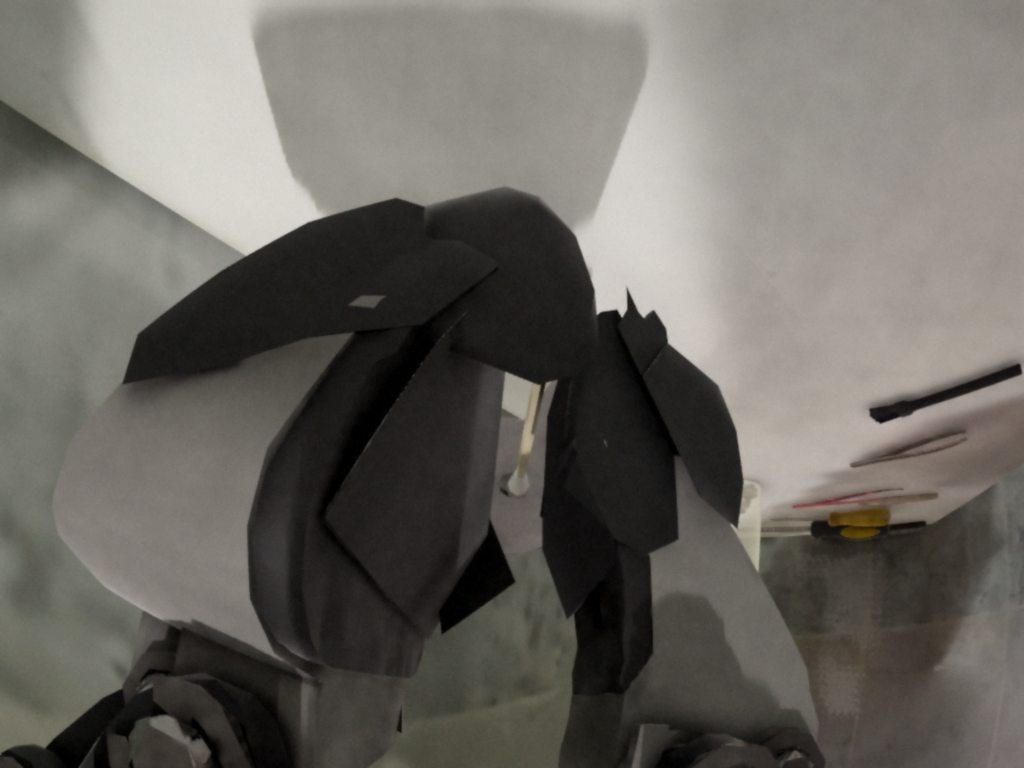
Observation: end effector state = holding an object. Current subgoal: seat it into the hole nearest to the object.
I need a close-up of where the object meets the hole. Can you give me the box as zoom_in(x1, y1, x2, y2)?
zoom_in(460, 440, 600, 580)
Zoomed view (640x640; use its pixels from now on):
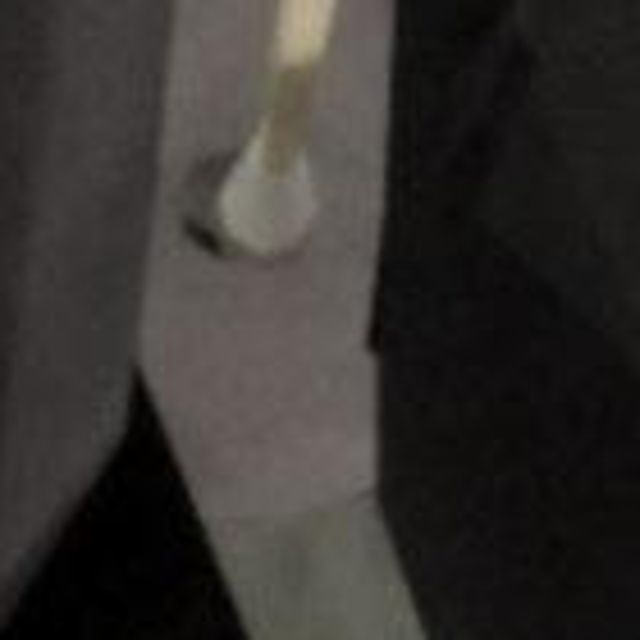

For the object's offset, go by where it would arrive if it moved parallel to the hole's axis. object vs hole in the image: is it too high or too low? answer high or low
low

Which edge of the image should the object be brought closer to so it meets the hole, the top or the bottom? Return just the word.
top

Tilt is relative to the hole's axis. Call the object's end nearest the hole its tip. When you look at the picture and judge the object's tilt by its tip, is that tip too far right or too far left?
The tip is too far right.

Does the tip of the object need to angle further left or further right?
Further left

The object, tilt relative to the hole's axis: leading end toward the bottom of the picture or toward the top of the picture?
Down

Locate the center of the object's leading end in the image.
[260, 238]

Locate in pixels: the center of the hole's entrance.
[232, 204]

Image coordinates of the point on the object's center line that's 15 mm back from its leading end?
[281, 135]

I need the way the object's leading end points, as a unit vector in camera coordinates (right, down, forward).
[-0.06, 0.52, 0.85]

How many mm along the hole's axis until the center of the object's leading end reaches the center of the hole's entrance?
Can't tell exactly when looking along the axis: about 13 to 28 mm. A side view would help.

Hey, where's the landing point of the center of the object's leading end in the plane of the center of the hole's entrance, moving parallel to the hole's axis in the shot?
[212, 280]
